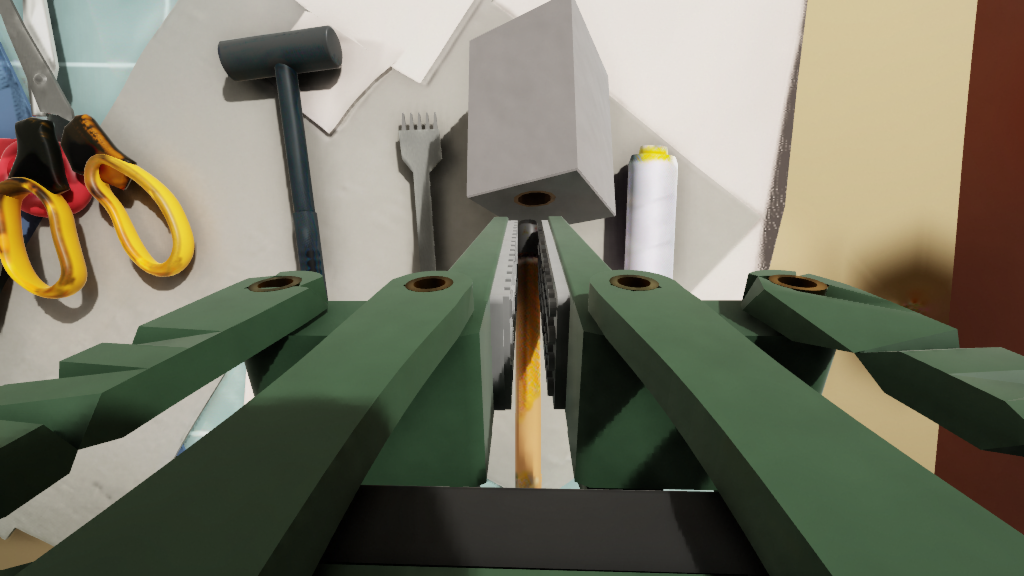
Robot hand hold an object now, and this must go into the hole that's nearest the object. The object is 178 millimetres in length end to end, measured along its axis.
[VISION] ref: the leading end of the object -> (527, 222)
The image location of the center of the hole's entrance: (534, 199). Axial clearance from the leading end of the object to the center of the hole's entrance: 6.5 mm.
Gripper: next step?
Shift the object 2 mm right and 4 mm closer to the camera. Then guide it straight in.
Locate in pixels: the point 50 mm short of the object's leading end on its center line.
(527, 371)
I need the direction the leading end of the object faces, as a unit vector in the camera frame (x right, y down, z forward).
[0.01, -0.98, 0.18]
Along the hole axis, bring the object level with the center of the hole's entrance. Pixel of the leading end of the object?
(527, 204)
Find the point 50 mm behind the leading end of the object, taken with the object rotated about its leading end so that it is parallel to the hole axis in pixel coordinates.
(529, 371)
